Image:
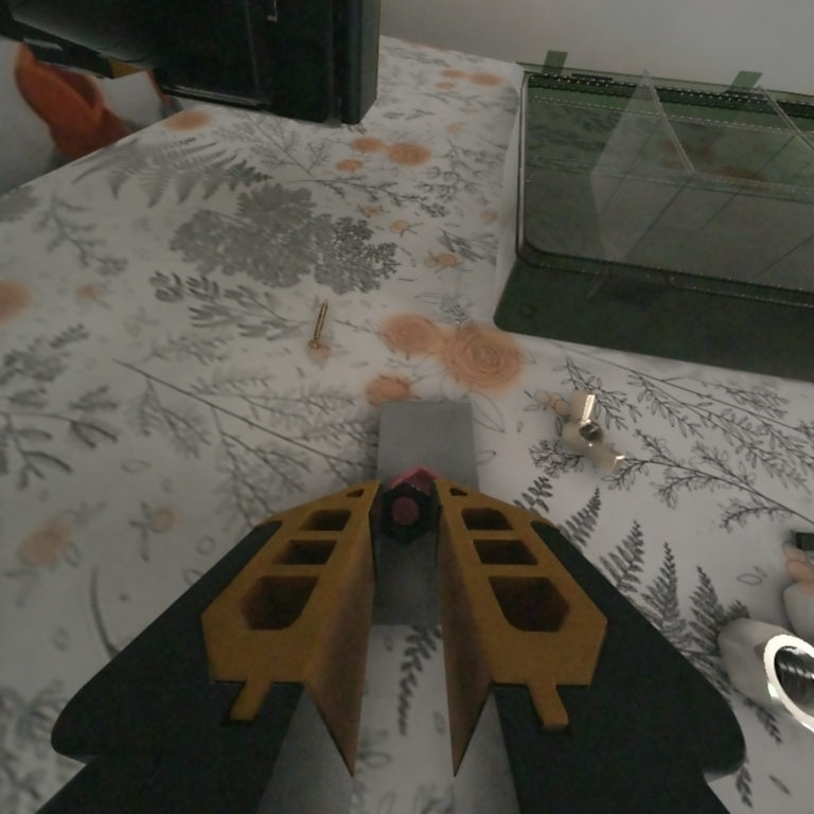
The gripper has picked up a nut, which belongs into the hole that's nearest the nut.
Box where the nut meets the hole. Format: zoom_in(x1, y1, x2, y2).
zoom_in(320, 450, 470, 600)
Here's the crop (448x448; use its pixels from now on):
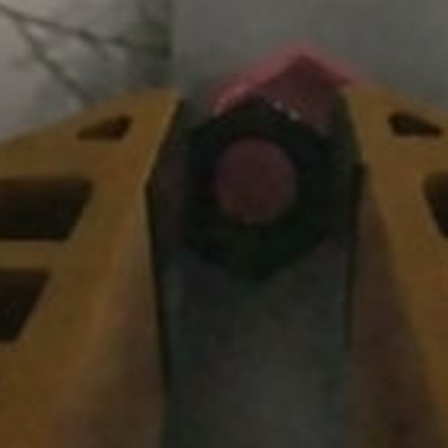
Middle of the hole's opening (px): (301, 148)
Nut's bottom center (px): (255, 177)
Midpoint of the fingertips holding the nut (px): (255, 118)
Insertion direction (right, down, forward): [-0.03, 0.42, 0.90]
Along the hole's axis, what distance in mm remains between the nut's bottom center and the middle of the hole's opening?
Hard to tell when looking along the axis: about 0 to 7 mm. A side view would settle it.
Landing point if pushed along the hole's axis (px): (254, 180)
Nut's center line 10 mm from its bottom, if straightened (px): (257, 170)
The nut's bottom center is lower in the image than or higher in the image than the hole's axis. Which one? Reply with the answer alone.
Lower
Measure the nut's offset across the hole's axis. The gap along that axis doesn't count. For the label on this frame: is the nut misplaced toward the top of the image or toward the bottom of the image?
Bottom
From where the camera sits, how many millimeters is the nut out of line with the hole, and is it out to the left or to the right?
6.0 mm, to the left
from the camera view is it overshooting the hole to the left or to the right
to the left
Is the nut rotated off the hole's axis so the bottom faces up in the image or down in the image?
Up
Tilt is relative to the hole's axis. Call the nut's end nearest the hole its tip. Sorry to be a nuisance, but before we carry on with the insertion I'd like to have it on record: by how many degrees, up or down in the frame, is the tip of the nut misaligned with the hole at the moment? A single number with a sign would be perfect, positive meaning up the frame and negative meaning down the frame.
+10°
